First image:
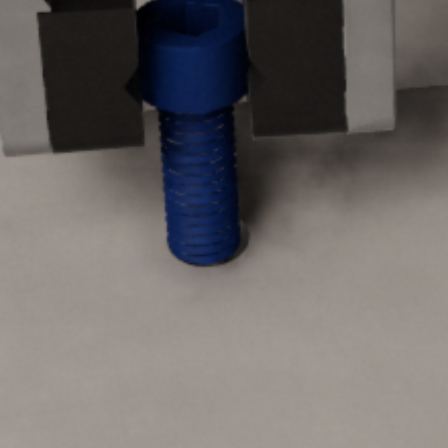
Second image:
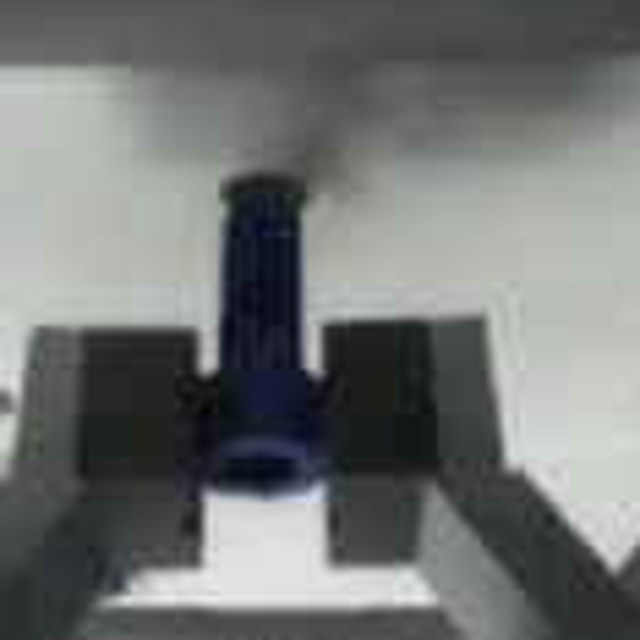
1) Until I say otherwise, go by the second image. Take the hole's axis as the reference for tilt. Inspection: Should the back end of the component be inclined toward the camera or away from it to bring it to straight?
The back end should be inclined 9° away from the camera.
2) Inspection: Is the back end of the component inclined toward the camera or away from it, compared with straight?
The back end is inclined 9° toward the camera.
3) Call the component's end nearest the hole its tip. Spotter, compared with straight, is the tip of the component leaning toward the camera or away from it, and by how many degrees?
Away from the camera, 9°
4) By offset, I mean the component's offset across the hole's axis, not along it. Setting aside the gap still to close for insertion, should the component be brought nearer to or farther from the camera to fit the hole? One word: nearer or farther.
nearer
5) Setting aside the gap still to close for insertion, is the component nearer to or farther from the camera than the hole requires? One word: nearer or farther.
farther
